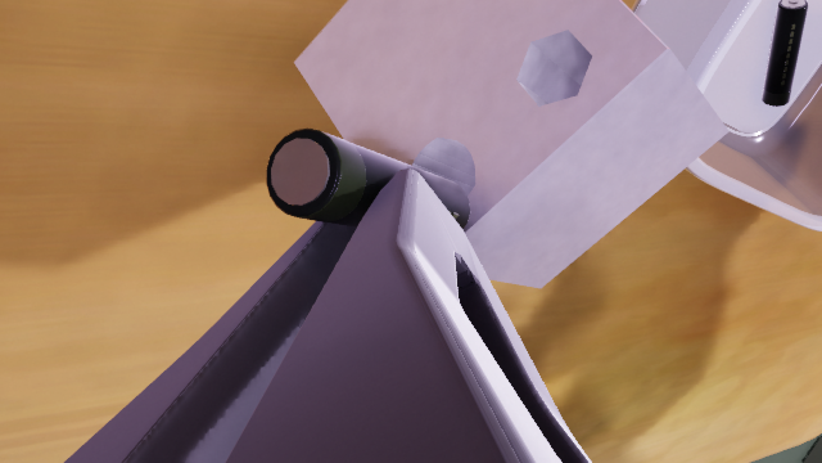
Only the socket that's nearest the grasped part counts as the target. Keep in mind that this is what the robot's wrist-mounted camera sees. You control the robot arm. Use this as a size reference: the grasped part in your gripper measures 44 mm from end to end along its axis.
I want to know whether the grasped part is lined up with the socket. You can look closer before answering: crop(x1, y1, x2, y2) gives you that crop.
crop(250, 50, 560, 360)
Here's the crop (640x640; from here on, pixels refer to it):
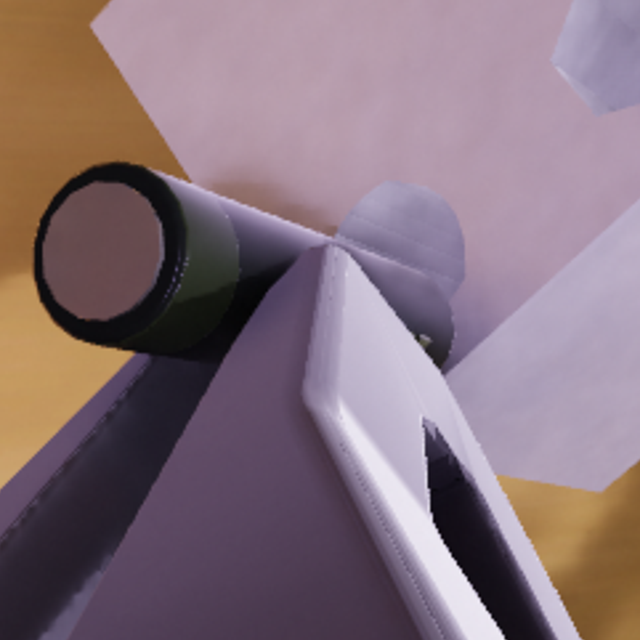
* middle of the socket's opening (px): (395, 258)
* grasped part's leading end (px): (402, 332)
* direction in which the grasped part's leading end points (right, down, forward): [0.42, 0.08, 0.90]
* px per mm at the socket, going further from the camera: 10.2
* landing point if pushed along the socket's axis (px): (412, 335)
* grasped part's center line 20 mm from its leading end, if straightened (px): (261, 288)

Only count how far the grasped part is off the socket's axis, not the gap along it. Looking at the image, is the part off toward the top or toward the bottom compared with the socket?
It's off toward the bottom of the image.

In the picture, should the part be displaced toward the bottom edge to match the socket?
No

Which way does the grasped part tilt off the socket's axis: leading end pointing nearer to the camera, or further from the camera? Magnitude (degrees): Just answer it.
8 deg further

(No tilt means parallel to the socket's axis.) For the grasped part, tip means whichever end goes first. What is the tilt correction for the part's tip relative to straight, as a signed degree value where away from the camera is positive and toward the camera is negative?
-8°

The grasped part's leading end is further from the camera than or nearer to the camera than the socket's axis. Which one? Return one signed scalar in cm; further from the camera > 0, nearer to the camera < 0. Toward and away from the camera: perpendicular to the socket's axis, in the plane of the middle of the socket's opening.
-0.40

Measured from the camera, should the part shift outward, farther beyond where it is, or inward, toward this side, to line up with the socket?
Outward
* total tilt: 8 deg
